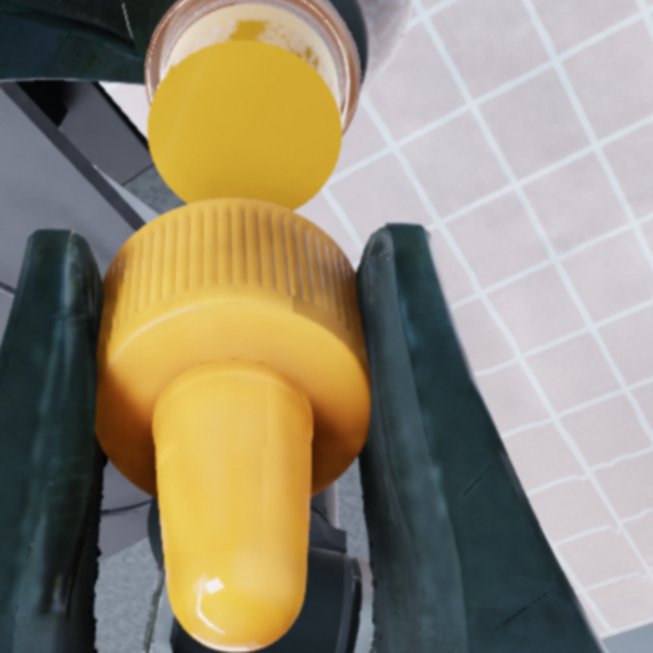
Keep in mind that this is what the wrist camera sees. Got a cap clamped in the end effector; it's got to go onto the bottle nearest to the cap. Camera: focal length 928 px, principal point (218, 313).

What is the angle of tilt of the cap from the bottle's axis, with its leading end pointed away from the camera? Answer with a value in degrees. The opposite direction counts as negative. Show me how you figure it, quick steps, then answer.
If it were straight, the cap would be seen about 34° from end-on
It's seen about 34° from end-on
Its tail end leans 34 - 34 = 0°
=> 0
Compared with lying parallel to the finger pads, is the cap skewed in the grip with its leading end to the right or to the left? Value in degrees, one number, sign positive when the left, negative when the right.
0
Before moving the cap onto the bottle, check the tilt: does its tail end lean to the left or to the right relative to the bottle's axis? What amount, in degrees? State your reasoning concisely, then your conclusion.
Leading end at (230, 313)
30 mm back along its center line: (232, 490)
If it were straight, that would be at (204, 490)
The difference has a component of 27.6 px to the right
At about 10.55 px/mm, that's 27.6 / 10.55 = 2.6 mm
Its tail end leans asin(2.6 / 30) = 5° that way, so its leading end points to the left
=> 5 degrees right
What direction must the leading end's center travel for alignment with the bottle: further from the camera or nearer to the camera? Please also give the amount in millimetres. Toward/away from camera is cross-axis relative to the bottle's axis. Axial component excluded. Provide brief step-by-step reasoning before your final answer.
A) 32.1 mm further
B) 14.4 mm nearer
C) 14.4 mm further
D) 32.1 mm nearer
Leading end at (230, 313), bottle at (243, 137)
Gap along the axis ≈ 19.4 mm
Pushed straight on, it lands at (241, 234)
Its miss has a component of 96.6 px further from the camera
Scale that way ≈ 6.71 px/mm
Offset = 96.6 / 6.71 = 14.4 mm
=> B
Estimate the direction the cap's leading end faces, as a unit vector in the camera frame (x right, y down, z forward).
[0.00, -0.56, 0.83]
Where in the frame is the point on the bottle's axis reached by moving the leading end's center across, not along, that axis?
(232, 206)
